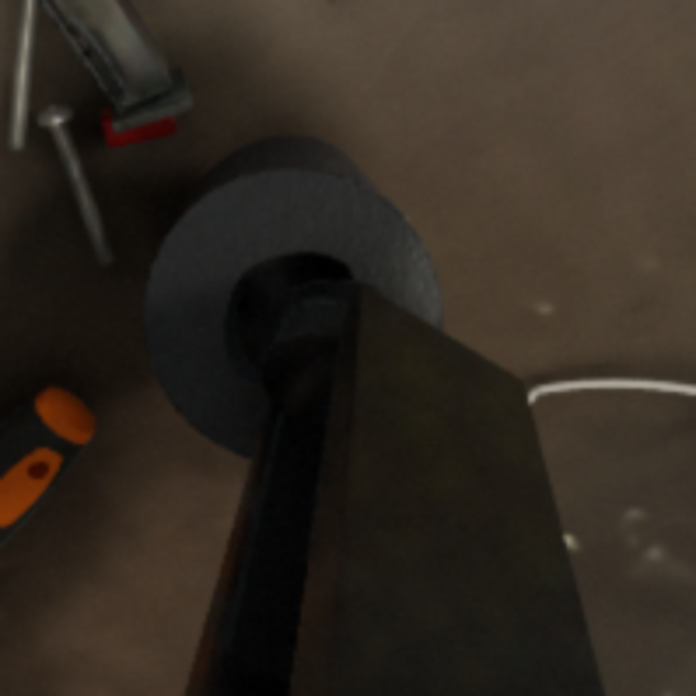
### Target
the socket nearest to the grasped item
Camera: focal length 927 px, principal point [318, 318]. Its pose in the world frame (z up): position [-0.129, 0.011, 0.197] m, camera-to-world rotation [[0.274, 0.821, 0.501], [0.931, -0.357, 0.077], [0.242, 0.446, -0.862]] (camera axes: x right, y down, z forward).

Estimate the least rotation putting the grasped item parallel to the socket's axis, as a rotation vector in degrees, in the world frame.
[-8, -13, -7]
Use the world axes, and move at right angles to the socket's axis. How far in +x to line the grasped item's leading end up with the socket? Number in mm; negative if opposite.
-3.5
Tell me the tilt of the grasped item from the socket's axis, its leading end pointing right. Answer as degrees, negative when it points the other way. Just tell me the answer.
+5
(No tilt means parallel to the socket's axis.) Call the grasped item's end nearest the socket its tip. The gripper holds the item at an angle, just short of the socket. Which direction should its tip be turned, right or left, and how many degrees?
Left, 5 degrees
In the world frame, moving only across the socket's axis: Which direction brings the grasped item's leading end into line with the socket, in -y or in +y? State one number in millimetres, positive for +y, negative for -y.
-5.5
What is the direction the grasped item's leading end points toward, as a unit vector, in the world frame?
[0.17, 0.36, -0.92]
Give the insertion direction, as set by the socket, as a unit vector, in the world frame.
[0.41, 0.20, -0.89]
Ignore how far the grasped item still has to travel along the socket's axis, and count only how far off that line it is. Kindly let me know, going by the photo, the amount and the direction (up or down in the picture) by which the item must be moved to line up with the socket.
Up, 2.2 mm
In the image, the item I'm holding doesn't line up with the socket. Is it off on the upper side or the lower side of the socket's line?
lower
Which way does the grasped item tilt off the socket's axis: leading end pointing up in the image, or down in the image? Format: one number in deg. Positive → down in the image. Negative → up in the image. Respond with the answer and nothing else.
-16
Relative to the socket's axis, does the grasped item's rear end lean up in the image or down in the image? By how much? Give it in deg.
down, 16°
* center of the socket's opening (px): [290, 319]
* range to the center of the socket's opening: 15.6 cm
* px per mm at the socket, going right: 5.9
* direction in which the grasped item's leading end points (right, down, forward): [0.16, -0.40, 0.90]
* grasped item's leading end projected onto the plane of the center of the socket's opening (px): [330, 333]
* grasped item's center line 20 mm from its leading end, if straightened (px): [317, 362]
